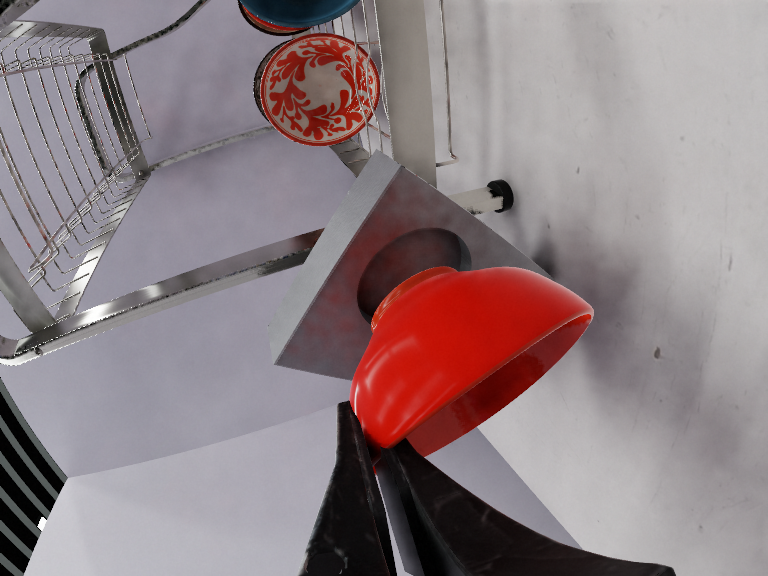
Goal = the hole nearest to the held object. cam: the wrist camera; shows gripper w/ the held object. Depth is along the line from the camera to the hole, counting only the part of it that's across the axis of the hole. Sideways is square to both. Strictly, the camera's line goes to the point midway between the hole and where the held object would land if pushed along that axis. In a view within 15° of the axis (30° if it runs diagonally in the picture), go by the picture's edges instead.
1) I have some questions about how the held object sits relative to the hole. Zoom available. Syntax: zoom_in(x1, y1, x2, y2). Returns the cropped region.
zoom_in(250, 210, 560, 520)
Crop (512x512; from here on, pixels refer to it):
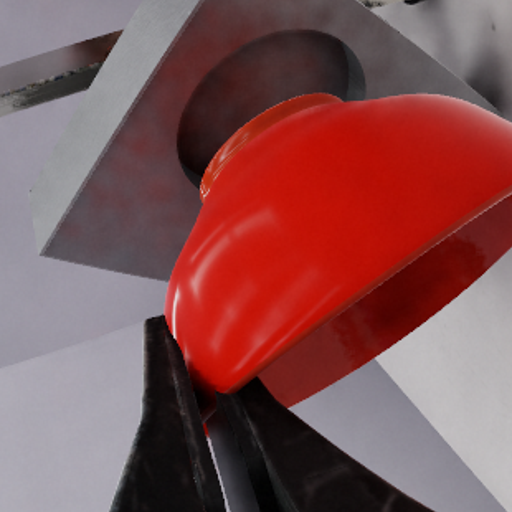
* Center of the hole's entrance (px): (277, 123)
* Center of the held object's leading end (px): (275, 155)
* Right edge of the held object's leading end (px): (344, 104)
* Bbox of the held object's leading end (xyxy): [198, 90, 345, 211]
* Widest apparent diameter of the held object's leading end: 173 px
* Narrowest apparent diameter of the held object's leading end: 79 px
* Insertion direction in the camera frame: [-0.35, -0.56, 0.75]
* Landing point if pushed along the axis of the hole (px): (261, 136)
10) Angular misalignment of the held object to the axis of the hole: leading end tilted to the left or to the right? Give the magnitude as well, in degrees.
0 degrees
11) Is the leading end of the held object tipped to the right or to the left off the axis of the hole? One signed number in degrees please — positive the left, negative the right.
0
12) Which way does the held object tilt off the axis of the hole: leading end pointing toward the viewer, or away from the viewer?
Toward
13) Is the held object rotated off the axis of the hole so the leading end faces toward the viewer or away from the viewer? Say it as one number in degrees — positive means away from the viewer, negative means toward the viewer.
-16
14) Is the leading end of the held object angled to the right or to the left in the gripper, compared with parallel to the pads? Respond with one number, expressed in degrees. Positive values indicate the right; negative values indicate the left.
-16
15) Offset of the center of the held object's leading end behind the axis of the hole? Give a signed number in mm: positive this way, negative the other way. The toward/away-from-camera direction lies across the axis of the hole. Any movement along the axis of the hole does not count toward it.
0.6
